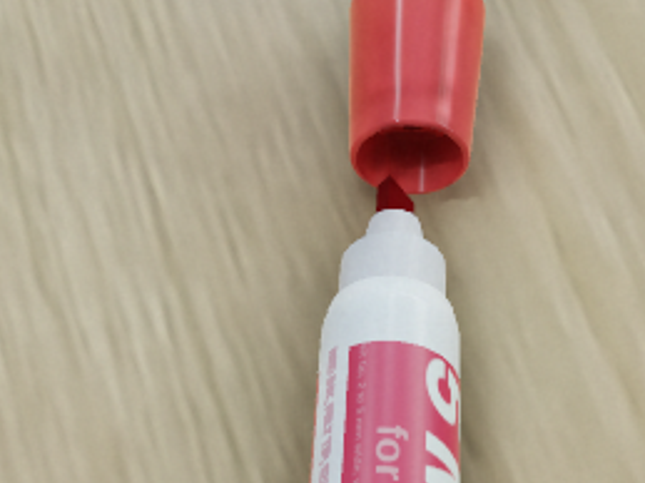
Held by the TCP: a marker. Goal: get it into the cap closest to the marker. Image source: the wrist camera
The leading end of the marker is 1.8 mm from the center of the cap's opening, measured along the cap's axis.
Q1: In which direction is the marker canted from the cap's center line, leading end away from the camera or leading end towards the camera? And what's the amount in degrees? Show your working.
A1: Leading end at [391, 184]
30 mm back along its center line: [383, 376]
If it were straight, that would be at [379, 391]
The difference has a component of 13.9 px towards the camera
At about 4.3 px/mm, that's 13.9 / 4.3 = 3.2 mm
Its back end leans asin(3.2 / 30) = 6° that way, so its leading end points away from the camera
Final answer: 6° away

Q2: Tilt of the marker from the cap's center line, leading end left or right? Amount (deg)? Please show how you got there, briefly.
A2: Leading end at [391, 184]
30 mm back along its center line: [383, 376]
If it were straight, that would be at [379, 391]
The difference has a component of 3.3 px right
At about 8.5 px/mm, that's 3.3 / 8.5 = 0.4 mm
Its back end leans asin(0.4 / 30) = 1° that way, so its leading end points left
Final answer: 1° left

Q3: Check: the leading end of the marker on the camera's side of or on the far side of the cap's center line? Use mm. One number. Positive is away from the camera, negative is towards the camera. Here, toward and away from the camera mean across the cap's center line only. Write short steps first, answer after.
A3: Leading end at [391, 184], cap at [409, 159]
Gap along the axis ≈ 1.8 mm
Pushed straight in, it lands at [391, 172]
Its miss has a component of 14.2 px away from the camera
Scale that way ≈ 4.95 px/mm
Offset = 14.2 / 4.95 = 2.9 mm
Final answer: 2.9

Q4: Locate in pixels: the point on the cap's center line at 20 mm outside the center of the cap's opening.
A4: [402, 295]

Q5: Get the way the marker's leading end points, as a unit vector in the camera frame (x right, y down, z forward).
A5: [0.05, -0.86, 0.51]

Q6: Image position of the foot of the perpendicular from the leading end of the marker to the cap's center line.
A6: [408, 171]
